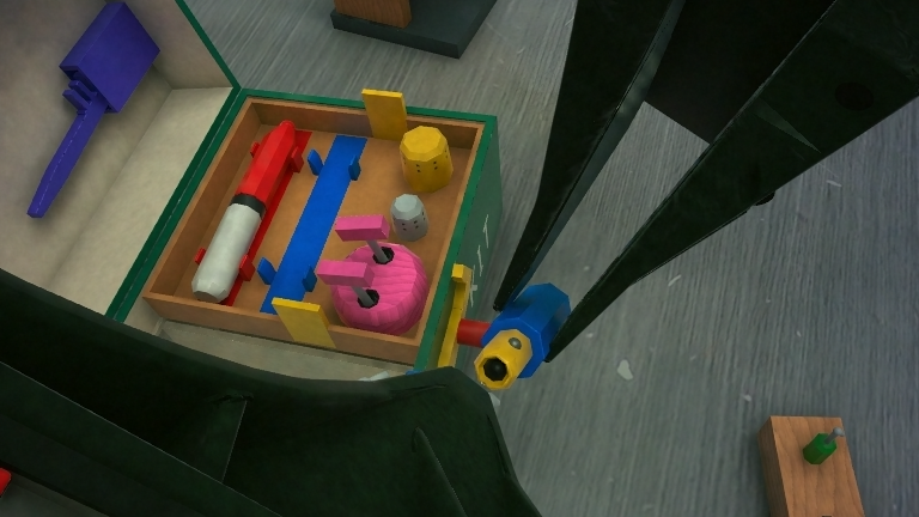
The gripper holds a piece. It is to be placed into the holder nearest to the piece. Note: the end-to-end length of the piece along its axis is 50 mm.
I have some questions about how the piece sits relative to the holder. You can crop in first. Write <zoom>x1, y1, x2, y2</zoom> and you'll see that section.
<zoom>450, 330, 570, 450</zoom>
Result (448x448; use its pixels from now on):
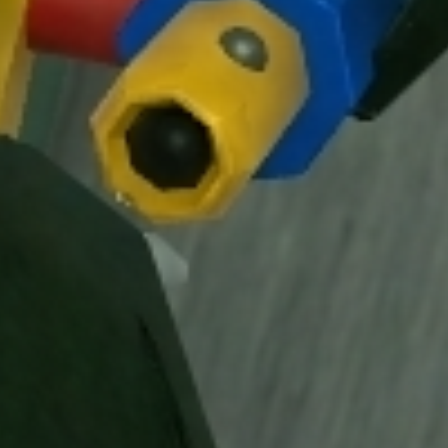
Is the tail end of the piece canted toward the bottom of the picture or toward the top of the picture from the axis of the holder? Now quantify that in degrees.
Can't tell exactly from this view: somewhere between 37° up and 2° up. A closer look or another angle would help.
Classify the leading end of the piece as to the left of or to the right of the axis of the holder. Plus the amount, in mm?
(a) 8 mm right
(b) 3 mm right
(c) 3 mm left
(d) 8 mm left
b
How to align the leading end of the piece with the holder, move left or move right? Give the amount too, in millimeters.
Left, 3 mm
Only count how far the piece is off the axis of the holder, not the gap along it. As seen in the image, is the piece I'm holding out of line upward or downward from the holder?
downward
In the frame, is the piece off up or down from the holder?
down
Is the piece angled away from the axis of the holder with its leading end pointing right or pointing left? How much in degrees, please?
Can't tell exactly from this view: probably between 4° right and 38° right. A closer look or another angle would help.
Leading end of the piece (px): (178, 272)
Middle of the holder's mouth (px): (163, 153)
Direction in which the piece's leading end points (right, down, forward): [0.57, 0.23, 0.79]
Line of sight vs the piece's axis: 32°
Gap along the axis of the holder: 5 mm
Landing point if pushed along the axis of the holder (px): (200, 239)
